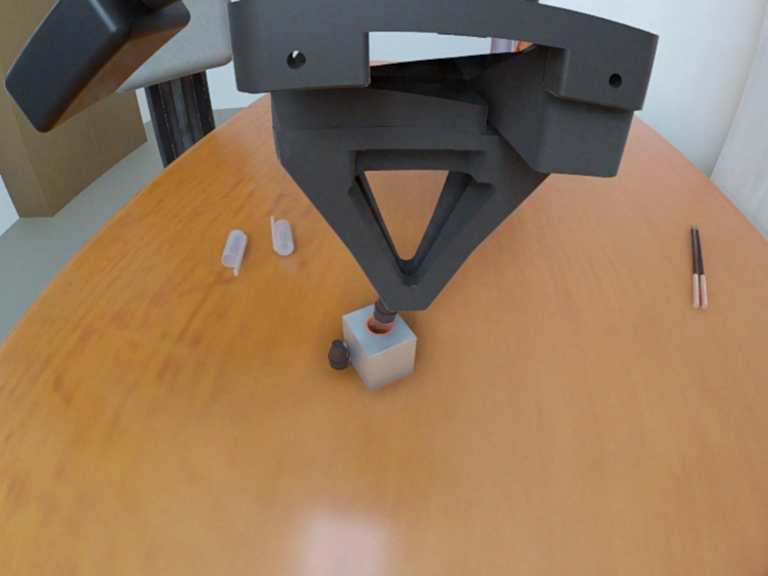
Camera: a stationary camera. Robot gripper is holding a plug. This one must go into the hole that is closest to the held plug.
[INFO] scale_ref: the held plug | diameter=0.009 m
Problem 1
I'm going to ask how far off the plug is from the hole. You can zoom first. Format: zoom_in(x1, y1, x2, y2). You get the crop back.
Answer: zoom_in(320, 260, 420, 360)
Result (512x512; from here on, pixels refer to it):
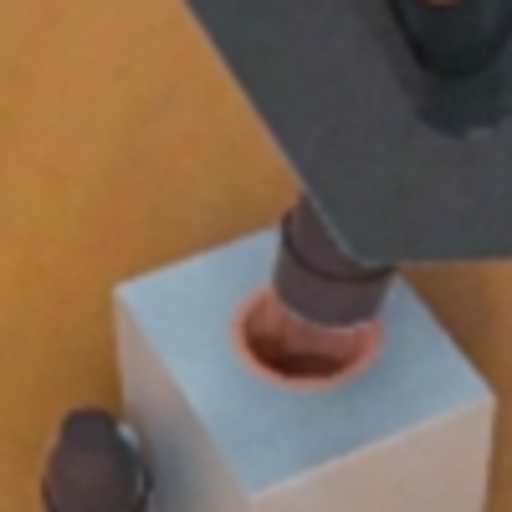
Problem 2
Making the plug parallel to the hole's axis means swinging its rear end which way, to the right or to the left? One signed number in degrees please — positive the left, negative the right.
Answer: 10
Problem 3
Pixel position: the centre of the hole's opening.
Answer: [306, 331]
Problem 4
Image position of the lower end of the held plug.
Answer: [328, 292]
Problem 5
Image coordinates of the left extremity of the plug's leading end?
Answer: [267, 284]
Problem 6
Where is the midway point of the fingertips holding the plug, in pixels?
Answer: [443, 224]
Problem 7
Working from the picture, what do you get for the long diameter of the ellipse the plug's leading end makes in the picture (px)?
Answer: 124
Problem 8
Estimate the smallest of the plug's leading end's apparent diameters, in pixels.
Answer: 86
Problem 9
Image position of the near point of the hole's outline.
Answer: [306, 380]
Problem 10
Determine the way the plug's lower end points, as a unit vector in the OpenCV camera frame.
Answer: [-0.17, 0.74, 0.65]
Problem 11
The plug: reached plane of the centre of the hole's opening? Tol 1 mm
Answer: No
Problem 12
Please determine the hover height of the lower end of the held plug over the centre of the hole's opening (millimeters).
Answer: 4.2
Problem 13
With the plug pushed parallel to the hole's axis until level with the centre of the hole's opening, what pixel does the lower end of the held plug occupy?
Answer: [328, 330]
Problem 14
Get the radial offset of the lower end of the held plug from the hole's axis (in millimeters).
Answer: 1.6
